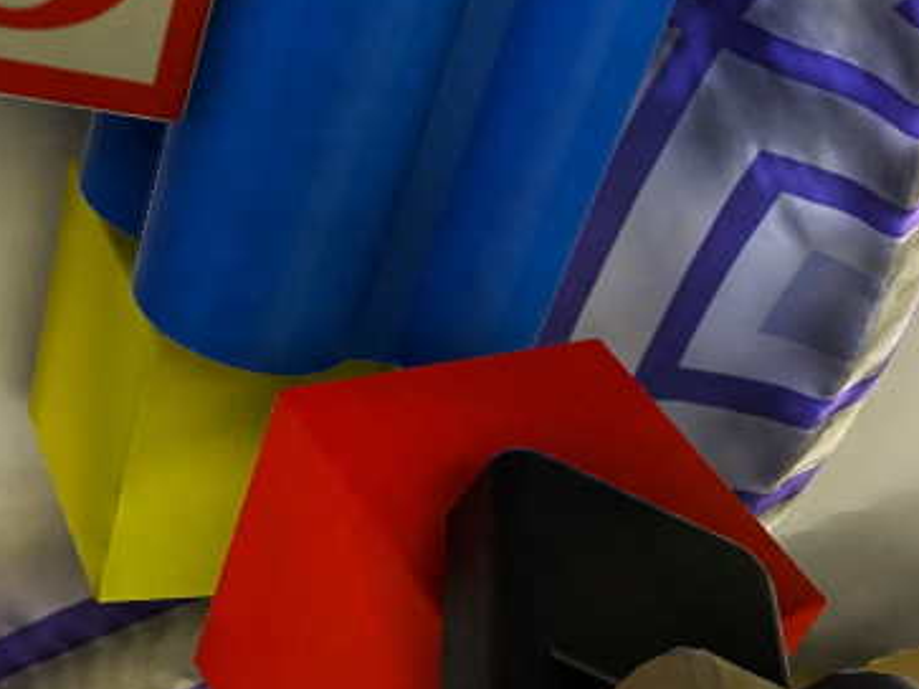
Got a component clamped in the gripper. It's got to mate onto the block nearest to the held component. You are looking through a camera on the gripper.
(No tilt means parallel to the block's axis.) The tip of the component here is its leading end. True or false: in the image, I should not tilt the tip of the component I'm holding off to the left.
True

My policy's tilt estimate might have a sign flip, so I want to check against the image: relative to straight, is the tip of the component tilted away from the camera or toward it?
The tip is tilted toward the camera.

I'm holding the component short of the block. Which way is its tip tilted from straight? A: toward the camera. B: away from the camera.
A

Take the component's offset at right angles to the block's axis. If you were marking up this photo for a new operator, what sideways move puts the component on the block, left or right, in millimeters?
Left, 7 mm

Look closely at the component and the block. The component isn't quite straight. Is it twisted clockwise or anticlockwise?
anticlockwise

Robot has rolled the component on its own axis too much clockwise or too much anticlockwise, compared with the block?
anticlockwise

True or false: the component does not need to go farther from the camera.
False

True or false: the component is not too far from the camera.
True
